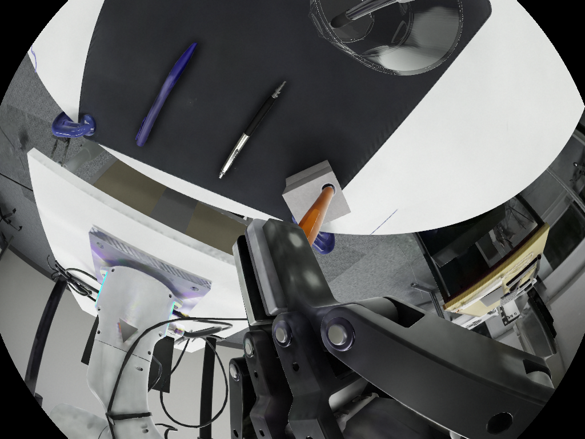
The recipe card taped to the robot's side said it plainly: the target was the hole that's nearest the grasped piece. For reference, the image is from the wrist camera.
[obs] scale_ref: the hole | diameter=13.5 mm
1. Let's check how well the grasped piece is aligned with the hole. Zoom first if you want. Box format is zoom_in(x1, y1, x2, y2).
zoom_in(280, 130, 380, 230)
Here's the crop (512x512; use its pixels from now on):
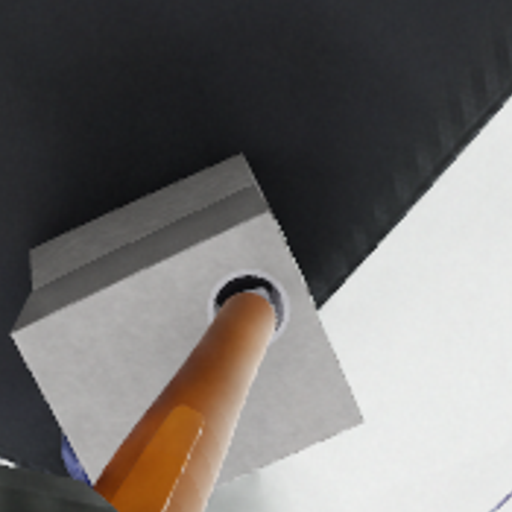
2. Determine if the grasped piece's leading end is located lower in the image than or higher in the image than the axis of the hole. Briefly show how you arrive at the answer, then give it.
Leading end at (261, 294), hole at (248, 310)
Gap along the axis ≈ 2.1 mm
Pushed straight in, it lands at (260, 291)
Its miss has a component of 18.8 px toward the top of the picture
Scale that way ≈ 5.15 px/mm
Offset = 18.8 / 5.15 = 3.7 mm
Answer: higher
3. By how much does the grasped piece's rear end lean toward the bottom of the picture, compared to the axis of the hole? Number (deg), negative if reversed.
+1
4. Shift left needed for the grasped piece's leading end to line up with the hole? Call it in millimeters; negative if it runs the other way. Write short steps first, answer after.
Leading end at (261, 294), hole at (248, 310)
Gap along the axis ≈ 2.1 mm
Pushed straight in, it lands at (260, 291)
Its miss has a component of 11.0 px right
Scale that way ≈ 5.27 px/mm
Offset = 11.0 / 5.27 = 2.1 mm
Answer: +2.1
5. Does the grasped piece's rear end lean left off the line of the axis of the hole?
yes
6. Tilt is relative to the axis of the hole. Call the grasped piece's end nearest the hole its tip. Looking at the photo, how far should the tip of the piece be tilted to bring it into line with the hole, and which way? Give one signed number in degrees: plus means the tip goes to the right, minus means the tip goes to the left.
-12°
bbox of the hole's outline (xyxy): [213, 275, 284, 344]
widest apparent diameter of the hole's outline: 71 px
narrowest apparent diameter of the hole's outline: 69 px
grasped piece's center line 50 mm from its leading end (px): (216, 376)
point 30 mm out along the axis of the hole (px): (261, 354)
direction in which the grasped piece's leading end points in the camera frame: [0.30, -0.38, 0.88]
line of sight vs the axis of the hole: 14°
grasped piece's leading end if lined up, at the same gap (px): (249, 312)
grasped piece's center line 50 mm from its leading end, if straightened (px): (288, 373)
